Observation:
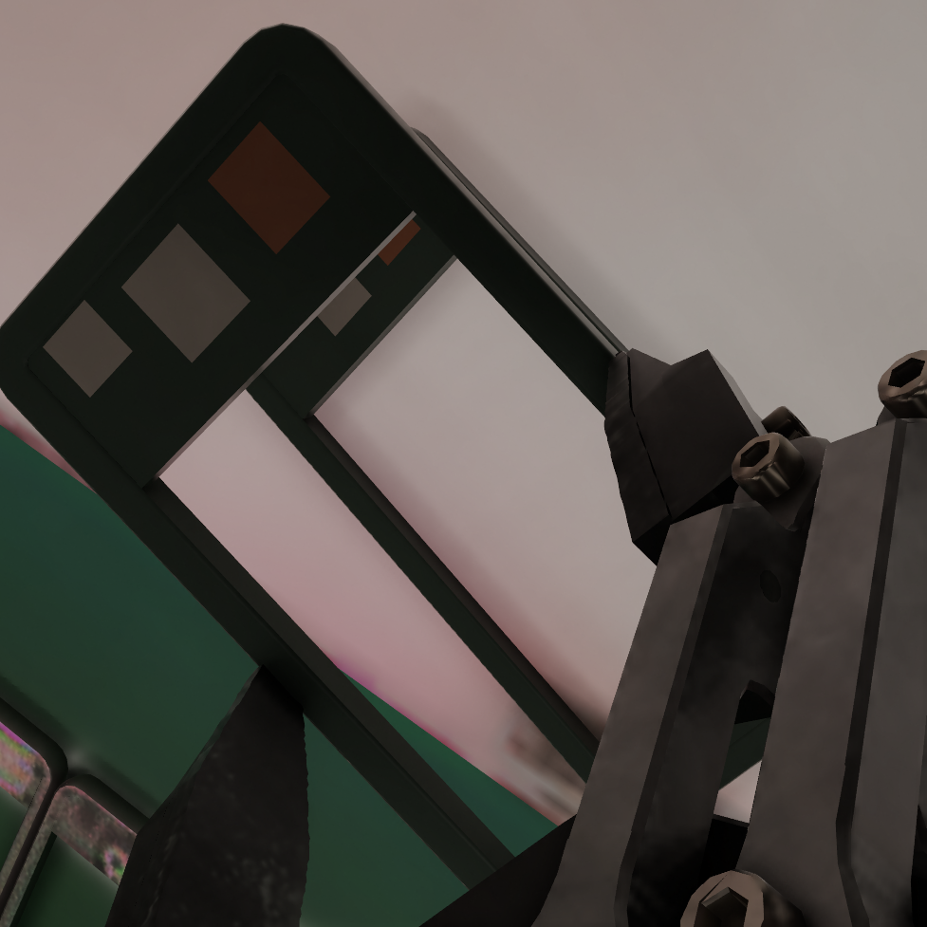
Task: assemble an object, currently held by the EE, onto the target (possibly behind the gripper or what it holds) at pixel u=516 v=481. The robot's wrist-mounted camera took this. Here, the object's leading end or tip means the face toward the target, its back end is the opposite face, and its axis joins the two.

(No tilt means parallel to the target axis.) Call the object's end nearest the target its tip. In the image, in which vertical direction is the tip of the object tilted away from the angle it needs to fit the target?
Up
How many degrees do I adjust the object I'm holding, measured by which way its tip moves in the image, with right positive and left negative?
10°
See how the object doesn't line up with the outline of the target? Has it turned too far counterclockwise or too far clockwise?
clockwise
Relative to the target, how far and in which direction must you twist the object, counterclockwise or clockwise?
Twist it 2° counterclockwise.
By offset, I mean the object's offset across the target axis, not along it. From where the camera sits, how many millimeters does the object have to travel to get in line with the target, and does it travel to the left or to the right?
19.4 mm, to the left
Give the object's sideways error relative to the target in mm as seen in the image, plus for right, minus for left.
+19.4 mm
